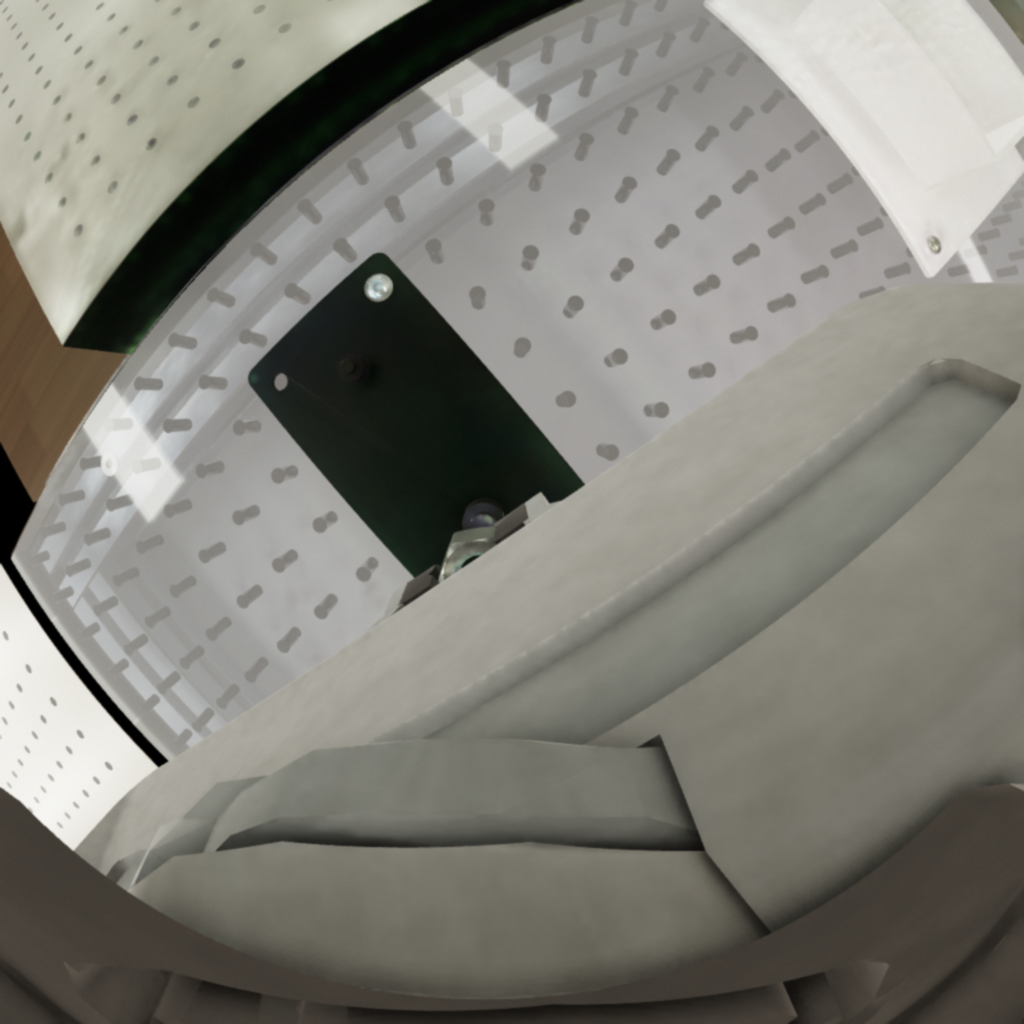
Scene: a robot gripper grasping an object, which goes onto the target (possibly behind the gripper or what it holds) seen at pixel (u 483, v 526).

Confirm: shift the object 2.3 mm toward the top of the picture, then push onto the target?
No. Tilt the object's back end 5.0° toward the top of the picture, pivoting on its leading end. Then make that move, and slide it straight on.
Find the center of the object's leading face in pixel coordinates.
(480,561)
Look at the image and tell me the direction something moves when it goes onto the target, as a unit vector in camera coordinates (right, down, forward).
[-0.03, -0.18, 0.98]
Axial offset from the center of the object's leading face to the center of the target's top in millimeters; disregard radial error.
Unclear when looking along the axis: roughly 31 to 48 mm. A look from the side would settle it.
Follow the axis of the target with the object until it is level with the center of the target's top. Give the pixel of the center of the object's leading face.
(483,533)
